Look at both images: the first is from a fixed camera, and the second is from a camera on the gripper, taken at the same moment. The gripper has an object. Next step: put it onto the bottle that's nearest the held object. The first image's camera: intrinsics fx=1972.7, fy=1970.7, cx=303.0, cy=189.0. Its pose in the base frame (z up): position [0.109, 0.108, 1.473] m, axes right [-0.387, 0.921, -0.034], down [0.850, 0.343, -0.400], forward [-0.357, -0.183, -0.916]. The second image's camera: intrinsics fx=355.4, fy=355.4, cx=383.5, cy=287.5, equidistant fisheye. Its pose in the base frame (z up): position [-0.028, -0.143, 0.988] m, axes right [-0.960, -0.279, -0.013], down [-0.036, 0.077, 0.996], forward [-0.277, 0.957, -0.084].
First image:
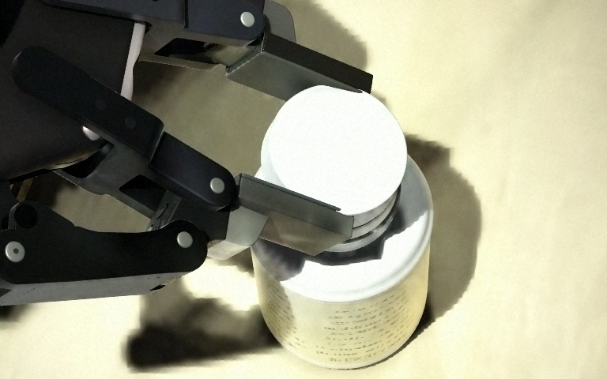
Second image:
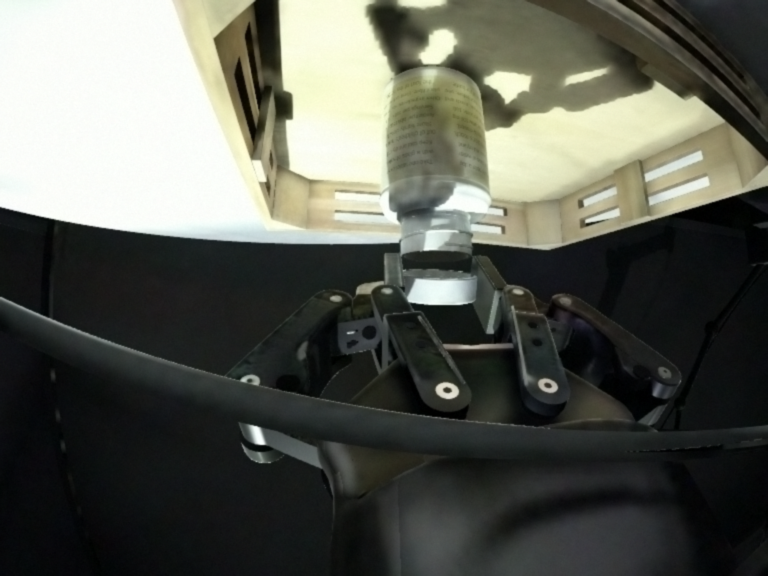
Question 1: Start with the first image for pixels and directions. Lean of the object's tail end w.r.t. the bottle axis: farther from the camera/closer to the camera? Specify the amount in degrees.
3 deg closer

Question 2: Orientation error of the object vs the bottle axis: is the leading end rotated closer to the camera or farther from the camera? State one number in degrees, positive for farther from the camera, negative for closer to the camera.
3

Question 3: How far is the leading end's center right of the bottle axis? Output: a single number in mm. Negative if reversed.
-1.8

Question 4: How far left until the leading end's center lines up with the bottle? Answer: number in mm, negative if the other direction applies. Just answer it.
-1.8
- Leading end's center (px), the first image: [330, 163]
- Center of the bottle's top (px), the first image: [337, 175]
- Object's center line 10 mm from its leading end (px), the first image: [338, 149]
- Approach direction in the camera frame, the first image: [0.03, 0.40, 0.92]
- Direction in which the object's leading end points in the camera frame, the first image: [-0.20, 0.36, 0.91]
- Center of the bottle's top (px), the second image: [436, 256]
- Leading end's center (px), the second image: [436, 273]
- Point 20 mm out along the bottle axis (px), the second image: [436, 297]
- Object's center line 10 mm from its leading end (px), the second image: [435, 294]
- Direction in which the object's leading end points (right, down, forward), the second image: [0.02, -0.99, -0.16]
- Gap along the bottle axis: 8.5 mm
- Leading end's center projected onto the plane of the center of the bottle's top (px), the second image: [436, 256]
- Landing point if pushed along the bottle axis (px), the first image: [331, 175]

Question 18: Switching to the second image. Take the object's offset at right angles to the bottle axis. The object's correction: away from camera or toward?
Away from the camera.

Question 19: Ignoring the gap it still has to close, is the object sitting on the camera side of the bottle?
Yes

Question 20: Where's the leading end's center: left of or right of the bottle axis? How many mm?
0.1 mm right
